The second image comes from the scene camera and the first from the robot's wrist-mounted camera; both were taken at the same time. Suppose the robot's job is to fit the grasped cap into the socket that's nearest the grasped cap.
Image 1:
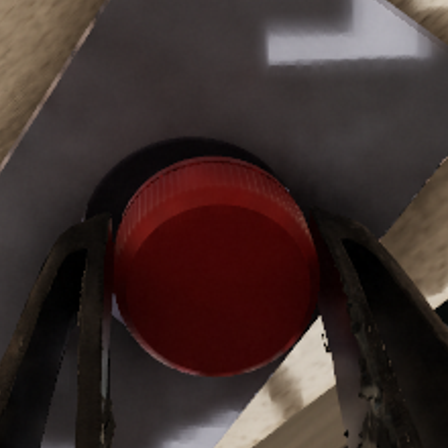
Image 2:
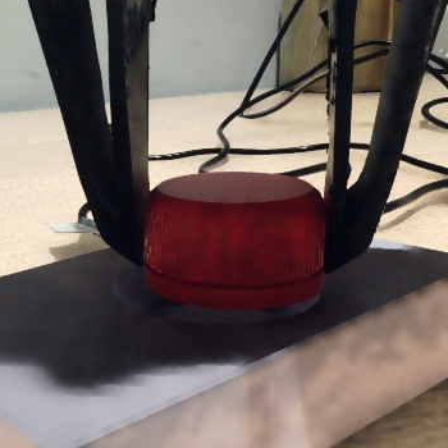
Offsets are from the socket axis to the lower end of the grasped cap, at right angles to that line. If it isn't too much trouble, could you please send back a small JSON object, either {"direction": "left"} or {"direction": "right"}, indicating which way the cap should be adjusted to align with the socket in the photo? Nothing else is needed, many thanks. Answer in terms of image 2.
{"direction": "left"}
